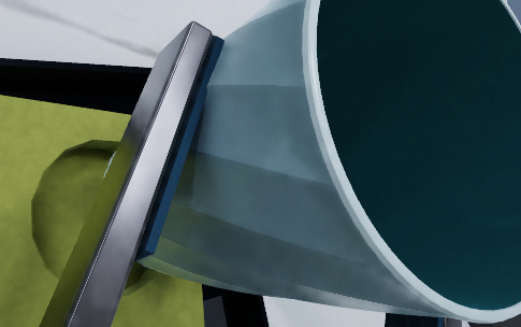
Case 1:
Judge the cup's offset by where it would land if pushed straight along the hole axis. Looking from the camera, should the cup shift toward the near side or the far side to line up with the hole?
Near side

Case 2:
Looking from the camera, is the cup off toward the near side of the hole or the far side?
Far side

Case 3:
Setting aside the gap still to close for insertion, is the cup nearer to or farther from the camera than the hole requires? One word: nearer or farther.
farther

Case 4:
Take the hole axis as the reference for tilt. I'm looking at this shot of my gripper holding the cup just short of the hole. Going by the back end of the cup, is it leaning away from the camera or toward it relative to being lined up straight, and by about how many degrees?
Toward the camera, 7°

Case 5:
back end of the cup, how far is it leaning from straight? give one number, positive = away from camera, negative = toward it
-7°

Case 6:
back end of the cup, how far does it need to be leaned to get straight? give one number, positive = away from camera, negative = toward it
+7°
